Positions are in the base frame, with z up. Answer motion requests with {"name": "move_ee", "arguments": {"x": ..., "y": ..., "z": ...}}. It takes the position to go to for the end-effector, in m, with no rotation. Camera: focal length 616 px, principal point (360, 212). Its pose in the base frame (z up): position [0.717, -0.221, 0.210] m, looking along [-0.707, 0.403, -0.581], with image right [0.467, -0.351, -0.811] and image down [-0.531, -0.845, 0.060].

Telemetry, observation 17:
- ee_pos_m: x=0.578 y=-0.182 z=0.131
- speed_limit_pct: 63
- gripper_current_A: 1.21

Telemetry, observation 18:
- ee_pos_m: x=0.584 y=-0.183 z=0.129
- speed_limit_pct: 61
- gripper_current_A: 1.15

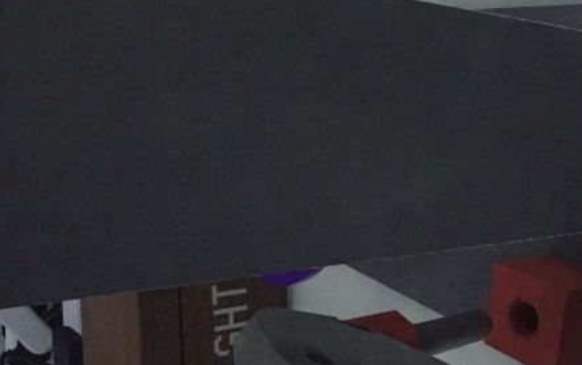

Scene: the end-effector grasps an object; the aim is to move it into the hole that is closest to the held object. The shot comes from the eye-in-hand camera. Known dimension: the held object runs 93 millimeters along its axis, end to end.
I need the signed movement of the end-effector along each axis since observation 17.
x=0.006 y=-0.001 z=-0.002
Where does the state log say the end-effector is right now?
x=0.584 y=-0.183 z=0.129
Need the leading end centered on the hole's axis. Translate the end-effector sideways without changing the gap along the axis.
{"name": "move_ee", "arguments": {"x": 0.586, "y": -0.185, "z": 0.129}}
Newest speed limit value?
61%
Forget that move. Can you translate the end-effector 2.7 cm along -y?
{"name": "move_ee", "arguments": {"x": 0.584, "y": -0.210, "z": 0.129}}
